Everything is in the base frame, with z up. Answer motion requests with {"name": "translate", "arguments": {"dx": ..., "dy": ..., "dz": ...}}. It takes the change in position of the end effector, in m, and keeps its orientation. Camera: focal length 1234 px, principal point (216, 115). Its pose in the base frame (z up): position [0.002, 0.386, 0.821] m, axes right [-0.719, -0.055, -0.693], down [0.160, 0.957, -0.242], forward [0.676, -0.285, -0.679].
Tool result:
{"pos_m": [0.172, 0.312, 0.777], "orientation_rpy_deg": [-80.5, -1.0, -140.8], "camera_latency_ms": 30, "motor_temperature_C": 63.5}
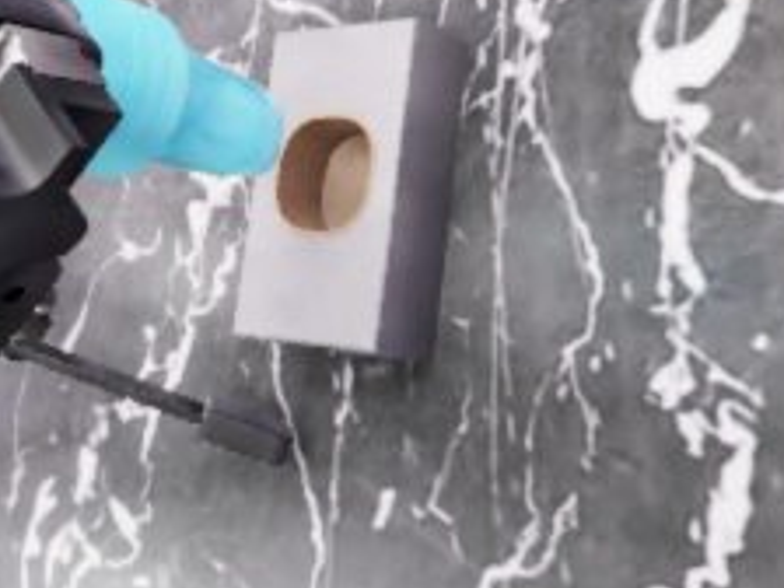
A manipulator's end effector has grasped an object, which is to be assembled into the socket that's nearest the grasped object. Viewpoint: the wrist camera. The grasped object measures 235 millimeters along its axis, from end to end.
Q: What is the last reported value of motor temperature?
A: 63.5 C
